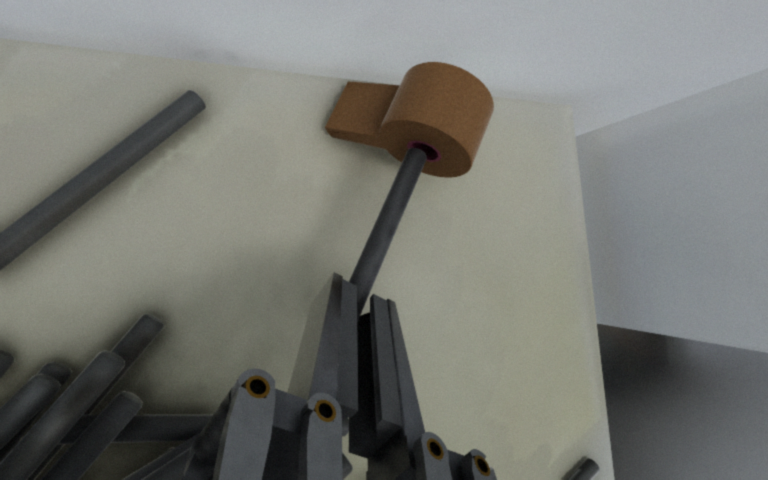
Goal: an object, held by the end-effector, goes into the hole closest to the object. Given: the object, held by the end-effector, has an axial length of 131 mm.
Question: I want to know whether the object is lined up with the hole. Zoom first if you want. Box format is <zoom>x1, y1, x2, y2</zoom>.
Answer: <zoom>380, 130, 480, 230</zoom>
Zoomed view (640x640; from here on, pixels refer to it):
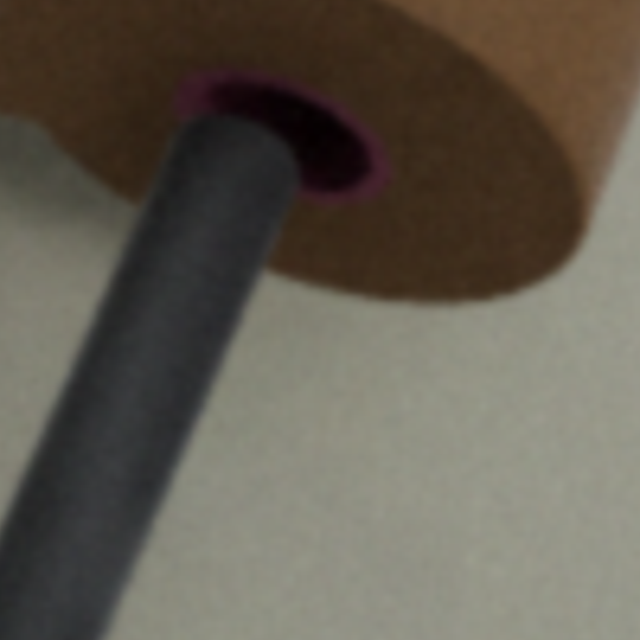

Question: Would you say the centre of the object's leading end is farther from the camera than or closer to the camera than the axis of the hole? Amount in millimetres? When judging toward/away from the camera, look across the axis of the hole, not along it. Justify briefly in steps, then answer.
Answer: Leading end at (241, 145), hole at (281, 138)
Gap along the axis ≈ 1.9 mm
Pushed straight in, it lands at (250, 126)
Its miss has a component of 1.6 px farther from the camera
Scale that way ≈ 5.8 px/mm
Offset = 1.6 / 5.8 = 0.3 mm
So: farther, 0.3 mm

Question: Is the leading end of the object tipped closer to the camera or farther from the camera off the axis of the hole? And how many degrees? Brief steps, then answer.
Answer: If it were straight, the object would be seen about 63° from end-on
It's seen about 60° from end-on
Its tail end leans 63 - 60 = 3° closer to the camera, so its leading end points farther from the camera
So: farther, 3°

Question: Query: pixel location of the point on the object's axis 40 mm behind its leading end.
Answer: (56, 572)

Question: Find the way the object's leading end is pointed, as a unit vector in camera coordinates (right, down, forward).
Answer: [0.38, -0.88, 0.28]

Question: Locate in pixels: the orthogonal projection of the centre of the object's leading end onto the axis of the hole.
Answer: (273, 157)
